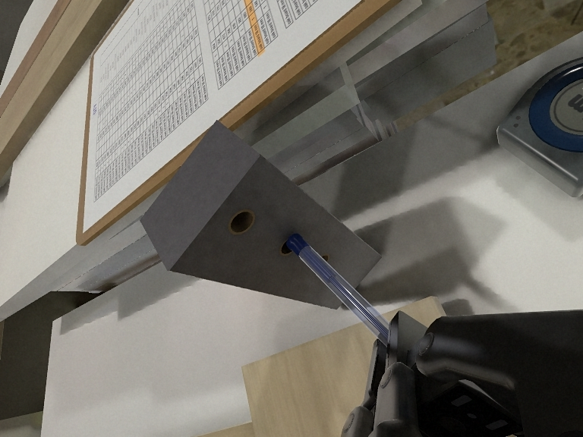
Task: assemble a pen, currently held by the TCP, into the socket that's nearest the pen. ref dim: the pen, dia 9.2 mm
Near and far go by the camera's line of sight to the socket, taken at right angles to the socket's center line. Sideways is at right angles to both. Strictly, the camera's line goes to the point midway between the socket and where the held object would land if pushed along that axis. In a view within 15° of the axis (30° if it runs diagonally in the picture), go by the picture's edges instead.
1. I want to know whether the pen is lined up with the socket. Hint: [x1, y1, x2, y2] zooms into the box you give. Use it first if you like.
[250, 210, 350, 310]
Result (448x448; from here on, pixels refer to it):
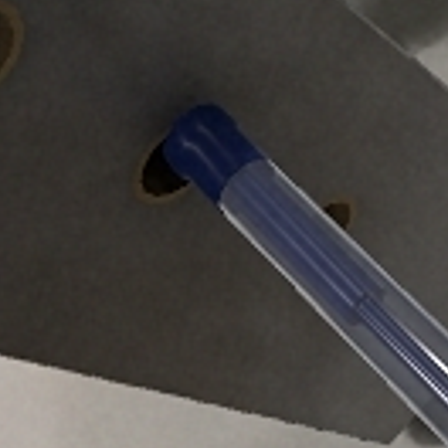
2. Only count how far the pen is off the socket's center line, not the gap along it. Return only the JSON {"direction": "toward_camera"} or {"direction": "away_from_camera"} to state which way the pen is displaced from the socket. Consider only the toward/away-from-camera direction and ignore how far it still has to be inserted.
{"direction": "toward_camera"}
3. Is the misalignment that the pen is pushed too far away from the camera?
No
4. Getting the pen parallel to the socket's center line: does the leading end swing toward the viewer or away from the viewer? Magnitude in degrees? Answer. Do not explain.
Toward, 1°
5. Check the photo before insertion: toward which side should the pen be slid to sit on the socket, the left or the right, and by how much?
The left, 3.5 mm
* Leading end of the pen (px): (194, 134)
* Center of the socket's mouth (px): (178, 160)
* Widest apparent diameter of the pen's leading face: 76 px
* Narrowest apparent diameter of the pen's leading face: 43 px
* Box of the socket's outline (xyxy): [141, 123, 213, 196]
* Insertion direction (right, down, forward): [-0.59, -0.55, 0.59]
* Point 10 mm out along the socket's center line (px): (229, 213)
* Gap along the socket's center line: 1.2 mm
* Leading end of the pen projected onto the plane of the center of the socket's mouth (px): (188, 128)
